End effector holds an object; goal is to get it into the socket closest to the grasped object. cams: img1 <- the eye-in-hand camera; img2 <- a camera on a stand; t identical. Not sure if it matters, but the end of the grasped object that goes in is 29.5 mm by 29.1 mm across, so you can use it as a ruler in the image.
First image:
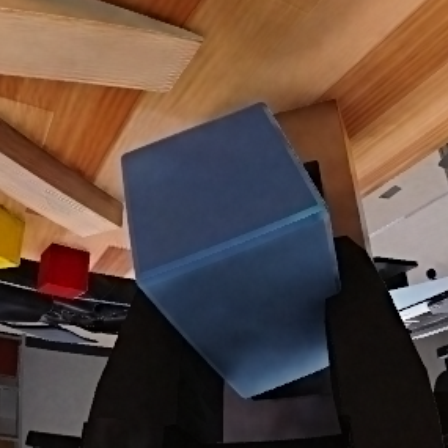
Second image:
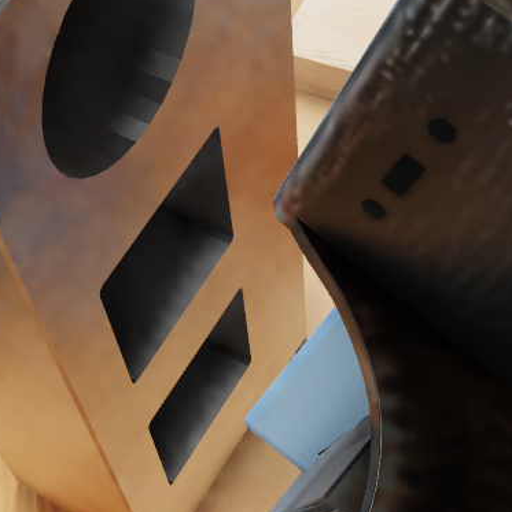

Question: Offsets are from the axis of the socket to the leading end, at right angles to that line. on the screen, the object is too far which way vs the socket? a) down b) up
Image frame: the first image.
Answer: b

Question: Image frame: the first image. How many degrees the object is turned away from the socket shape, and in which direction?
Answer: 18° counterclockwise

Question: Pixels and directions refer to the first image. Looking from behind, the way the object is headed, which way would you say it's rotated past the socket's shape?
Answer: Counterclockwise.

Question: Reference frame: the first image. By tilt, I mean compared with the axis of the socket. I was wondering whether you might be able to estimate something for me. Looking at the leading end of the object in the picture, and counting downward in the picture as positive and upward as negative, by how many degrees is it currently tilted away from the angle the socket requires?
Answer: +15°

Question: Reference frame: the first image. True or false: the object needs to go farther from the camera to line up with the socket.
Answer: True
